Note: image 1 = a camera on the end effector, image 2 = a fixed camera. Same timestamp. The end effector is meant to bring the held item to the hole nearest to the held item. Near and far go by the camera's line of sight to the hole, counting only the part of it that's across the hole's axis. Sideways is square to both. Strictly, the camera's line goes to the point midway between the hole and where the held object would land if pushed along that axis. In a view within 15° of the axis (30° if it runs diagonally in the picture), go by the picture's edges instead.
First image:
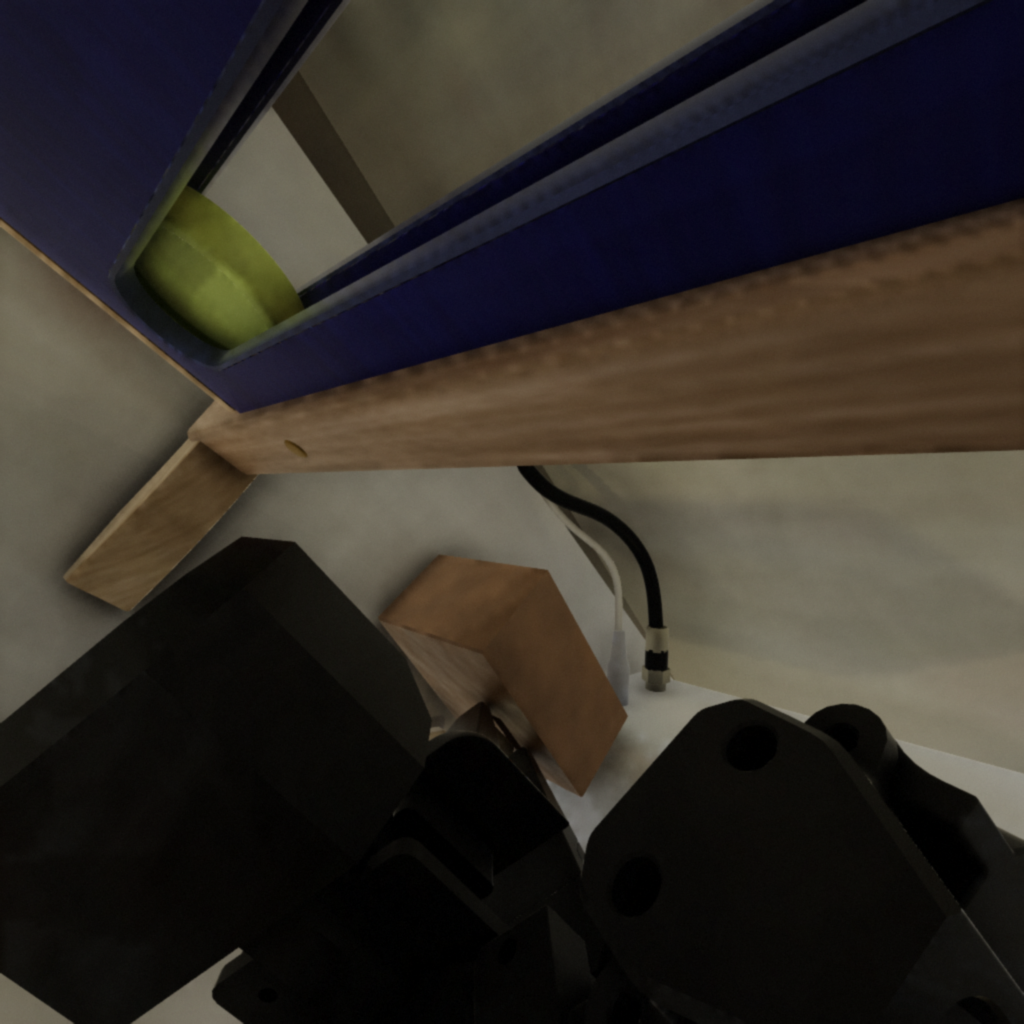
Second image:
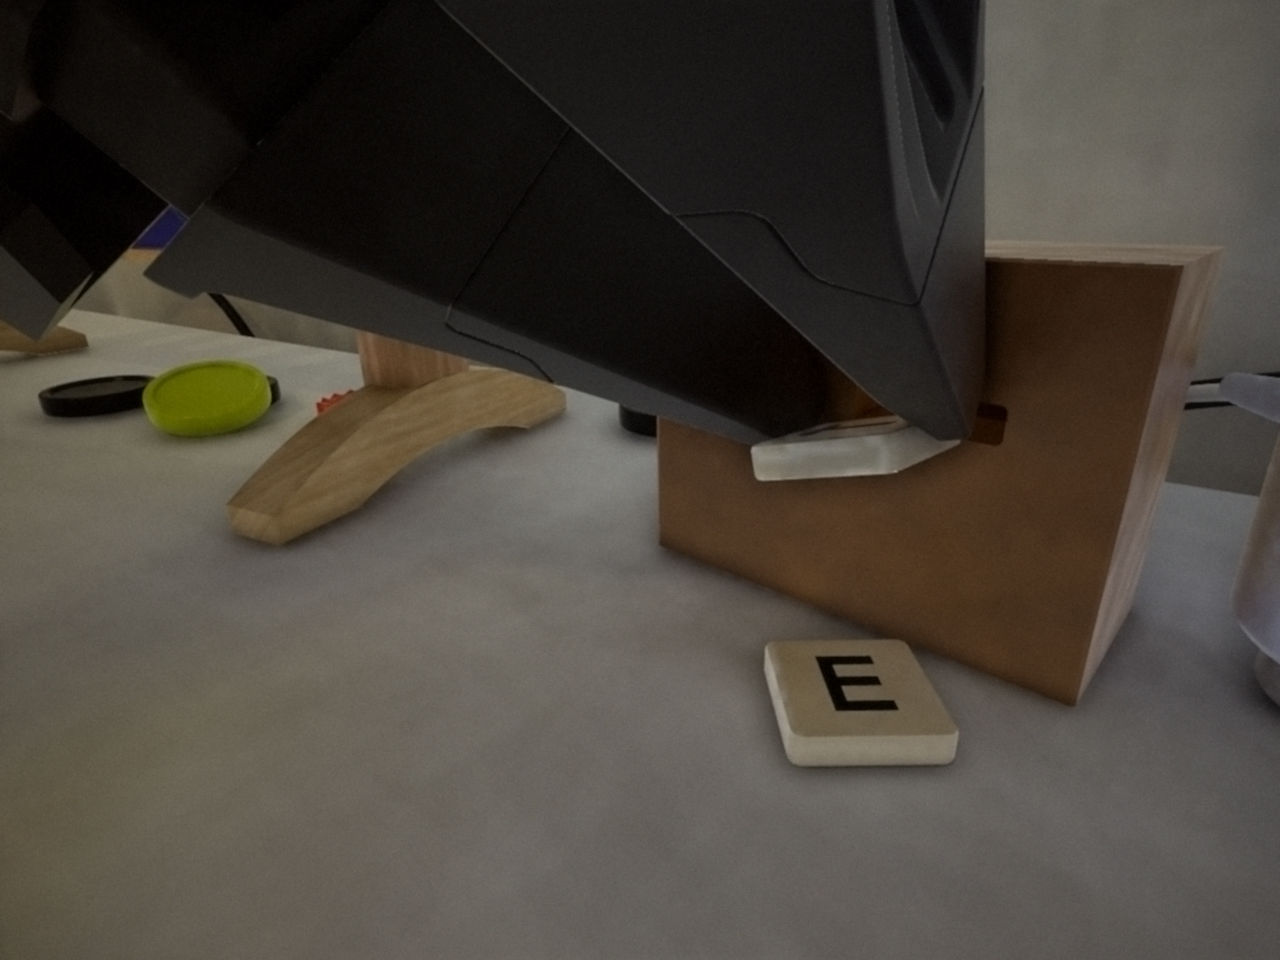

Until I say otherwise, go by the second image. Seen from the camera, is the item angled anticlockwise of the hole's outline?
Yes

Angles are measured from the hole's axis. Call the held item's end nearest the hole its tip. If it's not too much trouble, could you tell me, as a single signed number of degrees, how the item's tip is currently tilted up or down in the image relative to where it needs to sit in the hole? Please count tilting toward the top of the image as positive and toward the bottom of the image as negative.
-4°

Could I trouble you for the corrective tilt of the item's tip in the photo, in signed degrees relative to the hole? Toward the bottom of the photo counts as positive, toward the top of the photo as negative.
-4°

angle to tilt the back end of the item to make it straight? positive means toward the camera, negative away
-2°

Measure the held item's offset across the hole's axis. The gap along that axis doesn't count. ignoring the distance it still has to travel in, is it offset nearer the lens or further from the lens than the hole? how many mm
further from the lens, 5.0 mm
